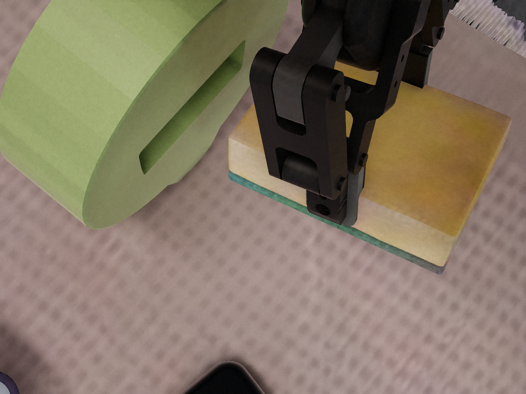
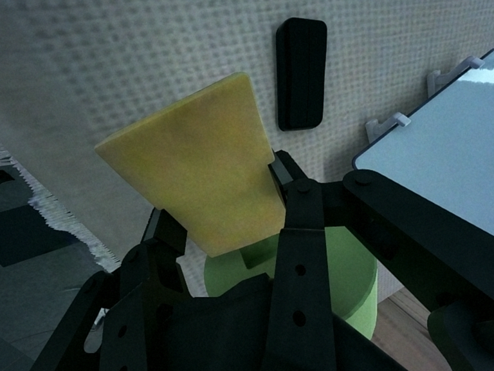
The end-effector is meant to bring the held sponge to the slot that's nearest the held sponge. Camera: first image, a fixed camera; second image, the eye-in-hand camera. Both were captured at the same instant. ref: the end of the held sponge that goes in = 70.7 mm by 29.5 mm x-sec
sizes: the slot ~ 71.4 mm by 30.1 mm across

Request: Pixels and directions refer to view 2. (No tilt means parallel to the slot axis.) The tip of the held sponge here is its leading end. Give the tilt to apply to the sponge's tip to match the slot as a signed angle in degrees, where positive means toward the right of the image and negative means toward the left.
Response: -7°
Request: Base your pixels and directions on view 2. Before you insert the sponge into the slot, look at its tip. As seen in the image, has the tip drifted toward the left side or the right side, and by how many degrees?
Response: The right side, 7 degrees
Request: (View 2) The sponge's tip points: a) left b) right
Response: b
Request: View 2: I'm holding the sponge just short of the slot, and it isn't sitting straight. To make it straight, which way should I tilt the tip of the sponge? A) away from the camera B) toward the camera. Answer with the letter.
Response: B
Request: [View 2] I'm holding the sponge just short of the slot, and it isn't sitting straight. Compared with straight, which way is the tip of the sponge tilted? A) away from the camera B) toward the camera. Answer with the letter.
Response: A
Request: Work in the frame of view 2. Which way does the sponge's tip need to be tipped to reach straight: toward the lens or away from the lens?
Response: Toward the lens, by 16°.
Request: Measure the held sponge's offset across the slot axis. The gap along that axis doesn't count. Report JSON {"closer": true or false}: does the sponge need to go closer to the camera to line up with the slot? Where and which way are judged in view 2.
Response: {"closer": false}
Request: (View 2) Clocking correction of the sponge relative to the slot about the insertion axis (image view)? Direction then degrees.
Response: CCW 15 deg
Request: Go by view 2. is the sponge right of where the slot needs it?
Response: no
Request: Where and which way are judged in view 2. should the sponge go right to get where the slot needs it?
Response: yes
